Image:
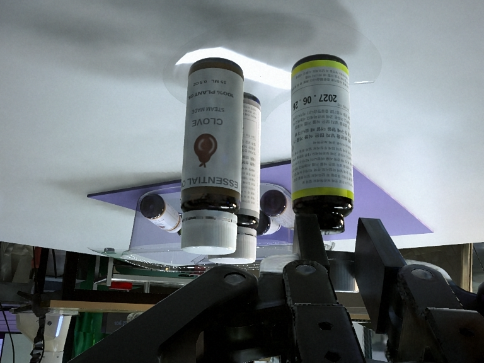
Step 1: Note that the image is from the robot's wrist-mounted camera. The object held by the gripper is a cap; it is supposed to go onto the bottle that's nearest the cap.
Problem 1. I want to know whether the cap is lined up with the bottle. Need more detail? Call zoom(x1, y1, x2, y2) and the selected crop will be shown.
zoom(270, 200, 370, 300)
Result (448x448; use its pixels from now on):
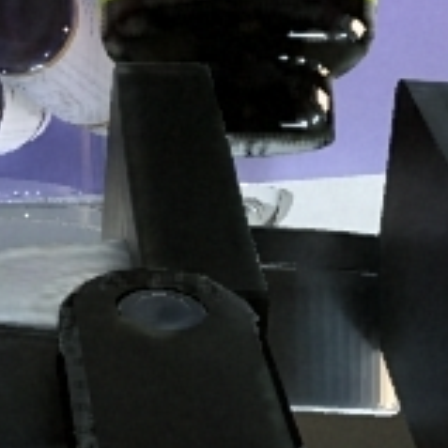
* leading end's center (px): (271, 236)
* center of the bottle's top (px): (238, 140)
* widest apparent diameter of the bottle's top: 191 px
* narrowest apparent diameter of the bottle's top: 36 px
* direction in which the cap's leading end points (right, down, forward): [0.05, -0.98, 0.21]
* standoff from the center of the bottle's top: 8.4 mm
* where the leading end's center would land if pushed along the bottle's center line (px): (268, 136)
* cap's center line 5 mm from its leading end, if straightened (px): (272, 297)
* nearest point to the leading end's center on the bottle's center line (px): (241, 239)
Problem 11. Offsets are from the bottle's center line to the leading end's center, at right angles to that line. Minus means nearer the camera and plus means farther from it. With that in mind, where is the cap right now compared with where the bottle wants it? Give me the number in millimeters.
-1.9 mm
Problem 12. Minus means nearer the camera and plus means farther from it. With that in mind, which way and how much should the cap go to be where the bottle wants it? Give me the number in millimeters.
+1.9 mm
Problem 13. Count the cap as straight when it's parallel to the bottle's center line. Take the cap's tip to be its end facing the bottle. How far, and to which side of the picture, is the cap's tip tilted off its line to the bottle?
2° to the right
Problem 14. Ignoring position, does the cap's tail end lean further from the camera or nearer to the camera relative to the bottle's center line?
further
